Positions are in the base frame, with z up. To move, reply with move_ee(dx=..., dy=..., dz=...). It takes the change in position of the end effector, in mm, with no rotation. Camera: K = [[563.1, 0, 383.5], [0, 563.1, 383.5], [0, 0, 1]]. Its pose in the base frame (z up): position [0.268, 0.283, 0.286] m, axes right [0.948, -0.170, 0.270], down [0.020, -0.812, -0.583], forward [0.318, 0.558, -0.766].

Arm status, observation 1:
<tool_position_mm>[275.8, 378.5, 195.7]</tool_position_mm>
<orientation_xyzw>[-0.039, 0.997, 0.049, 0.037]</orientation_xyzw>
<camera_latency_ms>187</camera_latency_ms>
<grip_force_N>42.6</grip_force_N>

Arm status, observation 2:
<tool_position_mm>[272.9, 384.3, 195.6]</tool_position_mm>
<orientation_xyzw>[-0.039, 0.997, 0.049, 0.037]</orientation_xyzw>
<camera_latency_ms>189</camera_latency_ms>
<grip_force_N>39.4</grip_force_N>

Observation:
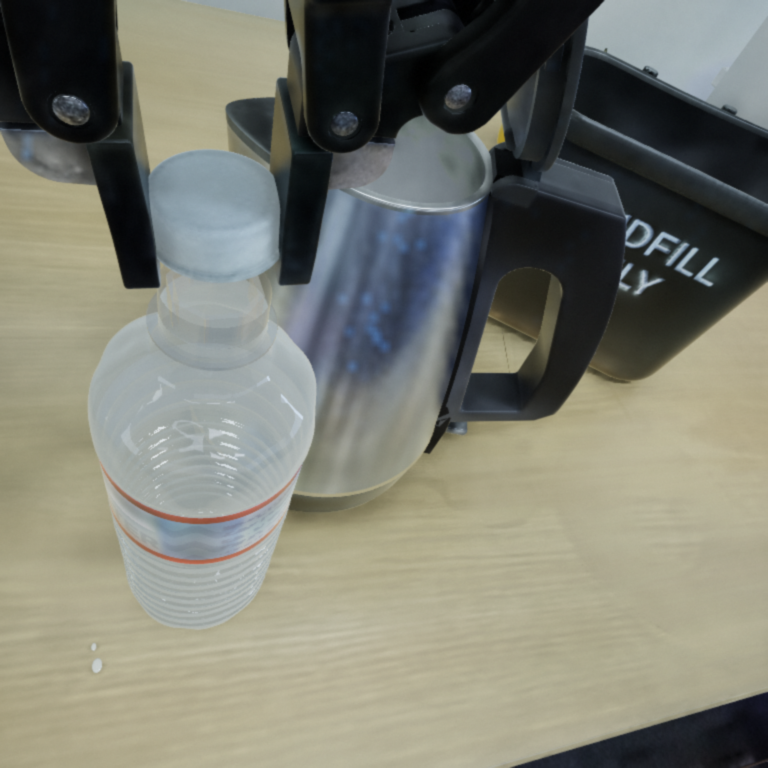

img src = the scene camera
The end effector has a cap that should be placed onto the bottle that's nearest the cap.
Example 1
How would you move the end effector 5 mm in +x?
move_ee(dx=5.0, dy=0.0, dz=0.0)
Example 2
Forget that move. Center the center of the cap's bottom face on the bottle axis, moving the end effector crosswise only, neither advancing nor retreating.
move_ee(dx=0.0, dy=-4.3, dz=0.0)
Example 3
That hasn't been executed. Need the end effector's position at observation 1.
[275.8, 378.5, 195.7]
